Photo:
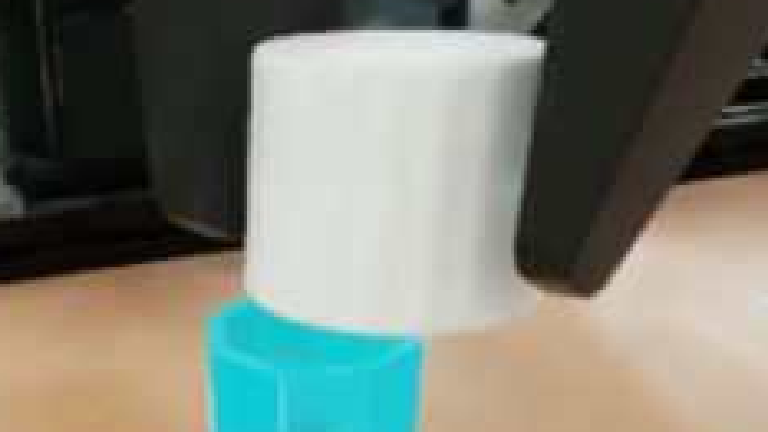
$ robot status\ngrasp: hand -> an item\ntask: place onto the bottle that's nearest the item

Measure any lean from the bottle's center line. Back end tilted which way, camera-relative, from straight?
Away from the camera.
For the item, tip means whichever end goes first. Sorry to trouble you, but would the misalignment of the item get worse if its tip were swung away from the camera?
No
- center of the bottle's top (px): [311, 329]
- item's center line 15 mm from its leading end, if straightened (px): [401, 93]
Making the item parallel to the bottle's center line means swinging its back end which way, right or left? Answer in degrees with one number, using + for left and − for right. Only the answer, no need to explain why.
0
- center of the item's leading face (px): [390, 287]
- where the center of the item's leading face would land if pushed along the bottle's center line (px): [387, 330]
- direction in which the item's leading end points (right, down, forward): [0.01, 0.90, 0.43]
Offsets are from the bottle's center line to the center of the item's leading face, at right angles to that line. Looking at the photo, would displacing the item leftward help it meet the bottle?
Yes
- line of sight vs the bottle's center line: 65°
